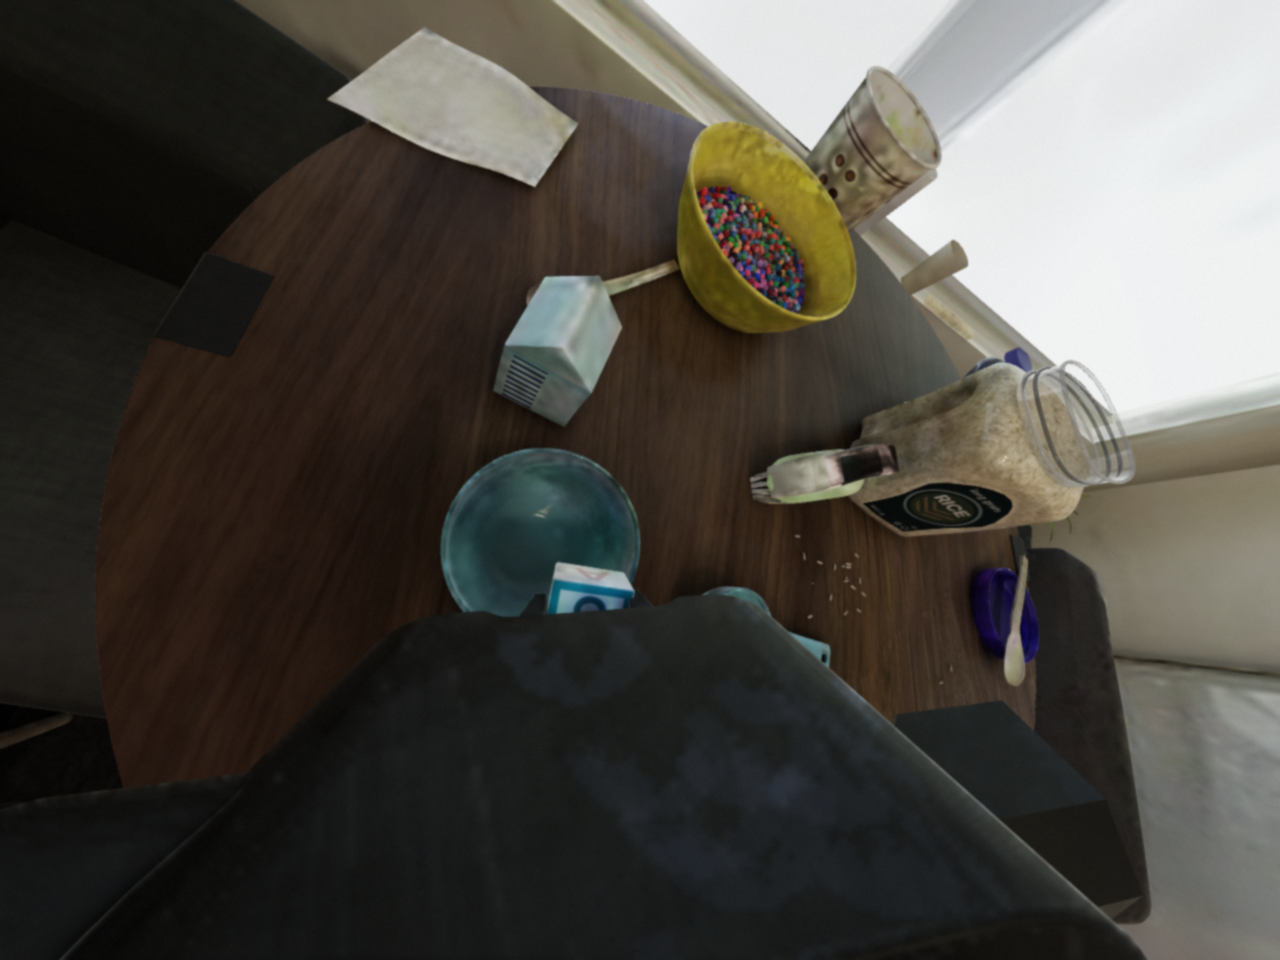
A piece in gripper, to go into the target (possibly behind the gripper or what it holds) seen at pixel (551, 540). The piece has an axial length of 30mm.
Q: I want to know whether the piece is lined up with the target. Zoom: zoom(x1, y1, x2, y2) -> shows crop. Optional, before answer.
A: zoom(230, 270, 810, 850)
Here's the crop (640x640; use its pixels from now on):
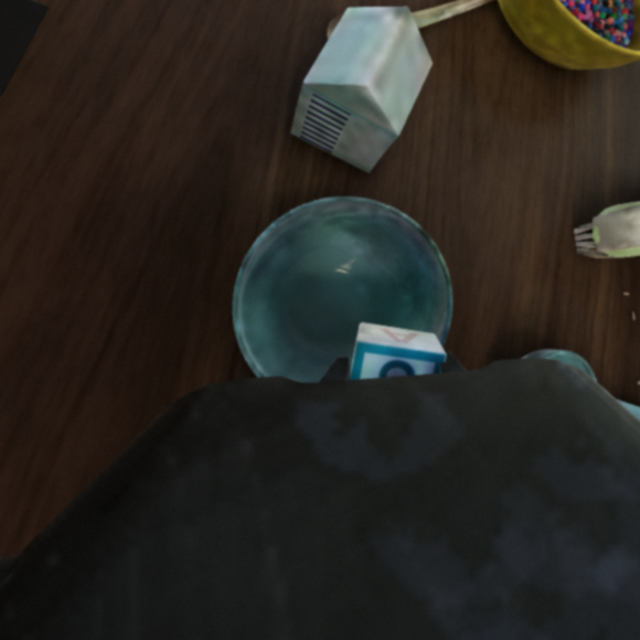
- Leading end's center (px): (391, 365)
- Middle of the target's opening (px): (355, 298)
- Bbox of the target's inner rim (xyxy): [237, 200, 449, 409]
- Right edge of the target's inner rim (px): (450, 303)
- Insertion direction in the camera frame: [-0.43, 0.24, 0.87]
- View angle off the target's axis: 14°
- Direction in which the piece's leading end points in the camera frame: [-0.17, 0.01, 0.99]
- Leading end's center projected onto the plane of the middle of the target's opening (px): (382, 364)
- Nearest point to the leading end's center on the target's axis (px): (362, 295)
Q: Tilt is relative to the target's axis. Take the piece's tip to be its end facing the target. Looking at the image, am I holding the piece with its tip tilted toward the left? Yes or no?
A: No
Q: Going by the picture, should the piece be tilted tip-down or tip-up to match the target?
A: tip-down
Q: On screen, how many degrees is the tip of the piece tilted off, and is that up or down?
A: 14°, up
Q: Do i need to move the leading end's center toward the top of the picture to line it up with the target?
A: Yes
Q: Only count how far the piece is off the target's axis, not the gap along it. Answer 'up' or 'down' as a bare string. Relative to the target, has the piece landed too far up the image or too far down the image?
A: down
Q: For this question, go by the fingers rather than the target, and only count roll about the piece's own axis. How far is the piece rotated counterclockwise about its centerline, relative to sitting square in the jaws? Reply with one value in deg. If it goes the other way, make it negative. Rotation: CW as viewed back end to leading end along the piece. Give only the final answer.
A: -12
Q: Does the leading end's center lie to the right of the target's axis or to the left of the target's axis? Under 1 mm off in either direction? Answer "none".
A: Right
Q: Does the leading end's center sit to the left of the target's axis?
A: No
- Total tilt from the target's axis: 21°
